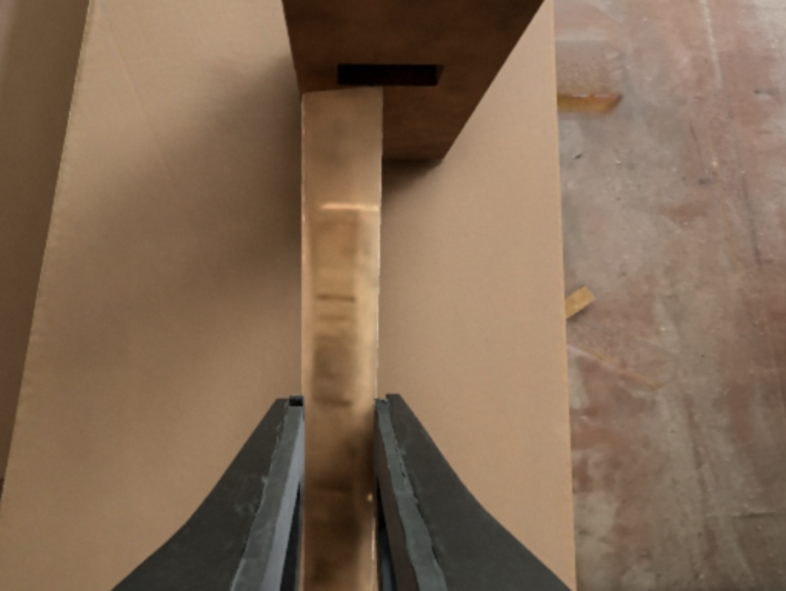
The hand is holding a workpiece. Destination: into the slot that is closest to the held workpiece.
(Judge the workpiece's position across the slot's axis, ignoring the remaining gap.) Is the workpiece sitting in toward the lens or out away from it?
out

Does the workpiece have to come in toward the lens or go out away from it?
in

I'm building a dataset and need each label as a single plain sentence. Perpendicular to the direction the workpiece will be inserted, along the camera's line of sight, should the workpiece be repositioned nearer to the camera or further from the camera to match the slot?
It should be repositioned nearer to the camera.

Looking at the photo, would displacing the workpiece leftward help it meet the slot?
No

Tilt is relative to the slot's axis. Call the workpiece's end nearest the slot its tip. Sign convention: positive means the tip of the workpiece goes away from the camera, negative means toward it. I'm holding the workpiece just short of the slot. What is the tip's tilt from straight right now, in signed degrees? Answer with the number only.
-6.2

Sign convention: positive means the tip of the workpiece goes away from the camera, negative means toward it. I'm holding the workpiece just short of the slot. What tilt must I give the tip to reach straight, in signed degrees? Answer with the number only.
6.2

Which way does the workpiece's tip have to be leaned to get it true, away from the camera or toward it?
Away
